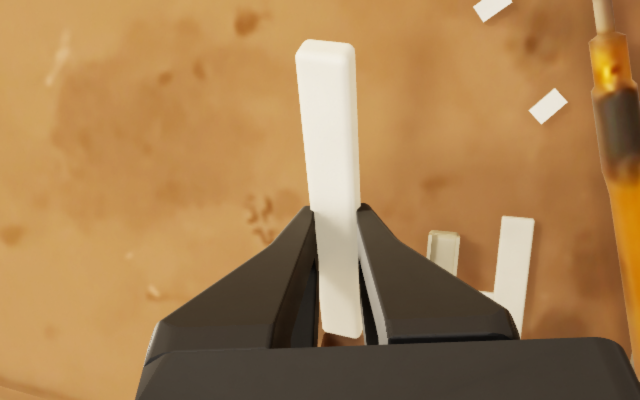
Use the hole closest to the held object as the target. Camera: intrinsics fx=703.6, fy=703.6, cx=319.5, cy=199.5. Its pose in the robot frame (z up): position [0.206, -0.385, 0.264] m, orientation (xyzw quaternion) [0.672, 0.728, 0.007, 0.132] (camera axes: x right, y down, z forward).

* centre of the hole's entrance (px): (343, 345)
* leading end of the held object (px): (343, 328)
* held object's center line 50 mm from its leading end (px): (335, 199)
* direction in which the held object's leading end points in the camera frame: [0.07, 0.75, 0.66]
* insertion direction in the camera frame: [0.04, 0.74, 0.67]
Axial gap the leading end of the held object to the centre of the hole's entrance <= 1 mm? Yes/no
no
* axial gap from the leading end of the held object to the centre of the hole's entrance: 13 mm
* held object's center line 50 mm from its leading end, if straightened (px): (339, 201)
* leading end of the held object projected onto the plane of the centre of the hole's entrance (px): (344, 354)
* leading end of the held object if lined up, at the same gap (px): (342, 318)
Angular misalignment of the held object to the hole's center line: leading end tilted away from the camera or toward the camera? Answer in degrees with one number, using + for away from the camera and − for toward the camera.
-1
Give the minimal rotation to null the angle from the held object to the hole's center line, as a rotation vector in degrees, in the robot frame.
[-1, 0, -1]
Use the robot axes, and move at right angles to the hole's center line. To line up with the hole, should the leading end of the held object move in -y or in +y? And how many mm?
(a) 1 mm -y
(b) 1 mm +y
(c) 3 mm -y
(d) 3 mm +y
a
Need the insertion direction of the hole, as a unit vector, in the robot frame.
[0.86, 0.00, -0.52]
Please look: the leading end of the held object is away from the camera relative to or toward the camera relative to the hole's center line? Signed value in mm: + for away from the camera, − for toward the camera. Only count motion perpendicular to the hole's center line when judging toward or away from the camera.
-3
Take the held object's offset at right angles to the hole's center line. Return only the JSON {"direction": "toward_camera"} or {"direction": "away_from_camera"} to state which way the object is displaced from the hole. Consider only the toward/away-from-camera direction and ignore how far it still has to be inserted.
{"direction": "toward_camera"}
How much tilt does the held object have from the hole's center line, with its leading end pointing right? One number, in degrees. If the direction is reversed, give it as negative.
1
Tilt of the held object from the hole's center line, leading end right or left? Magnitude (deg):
right, 1°
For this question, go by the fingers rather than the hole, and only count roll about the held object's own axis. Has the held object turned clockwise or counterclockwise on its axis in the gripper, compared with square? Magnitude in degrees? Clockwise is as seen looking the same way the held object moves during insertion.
clockwise, 18°
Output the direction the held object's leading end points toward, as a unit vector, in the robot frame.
[0.86, 0.02, -0.51]
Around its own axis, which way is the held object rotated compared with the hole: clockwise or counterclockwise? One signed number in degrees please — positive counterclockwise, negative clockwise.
-7
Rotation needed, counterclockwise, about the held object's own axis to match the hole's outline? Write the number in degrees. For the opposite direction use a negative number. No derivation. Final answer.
7
